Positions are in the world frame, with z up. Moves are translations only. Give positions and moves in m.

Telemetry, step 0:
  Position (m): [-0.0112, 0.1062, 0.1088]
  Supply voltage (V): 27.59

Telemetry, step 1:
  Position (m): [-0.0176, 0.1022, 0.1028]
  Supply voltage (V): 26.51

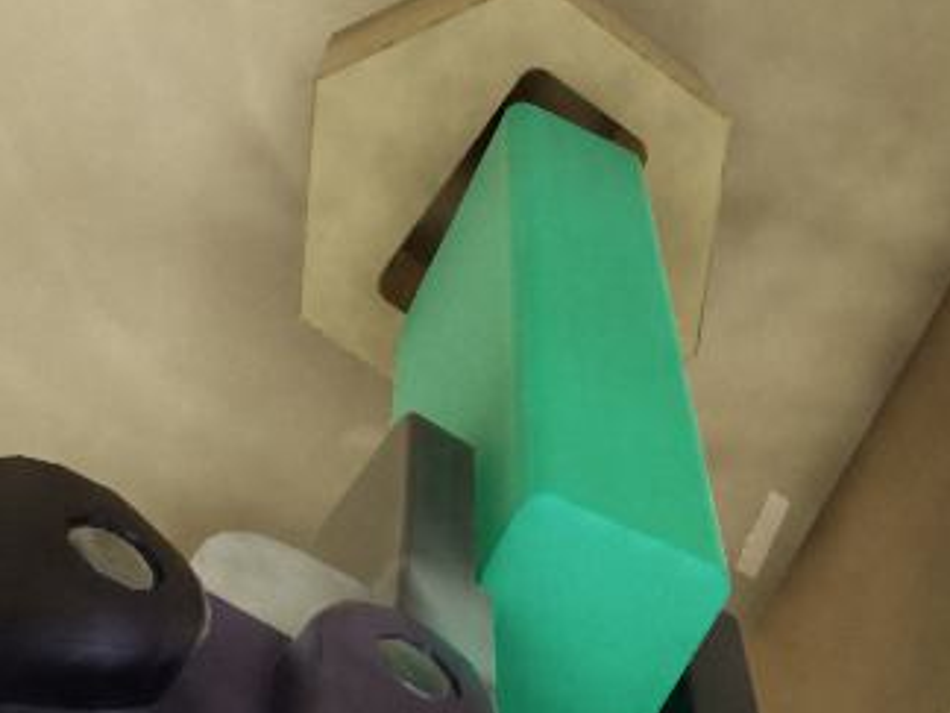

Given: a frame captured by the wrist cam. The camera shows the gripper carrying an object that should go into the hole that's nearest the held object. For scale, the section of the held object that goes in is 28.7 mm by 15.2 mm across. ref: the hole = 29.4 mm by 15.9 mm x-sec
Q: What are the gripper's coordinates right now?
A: [-0.0176, 0.1022, 0.1028]
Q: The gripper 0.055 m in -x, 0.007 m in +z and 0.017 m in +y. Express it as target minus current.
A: [-0.0550, 0.0170, 0.0070]
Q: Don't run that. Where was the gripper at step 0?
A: [-0.0112, 0.1062, 0.1088]
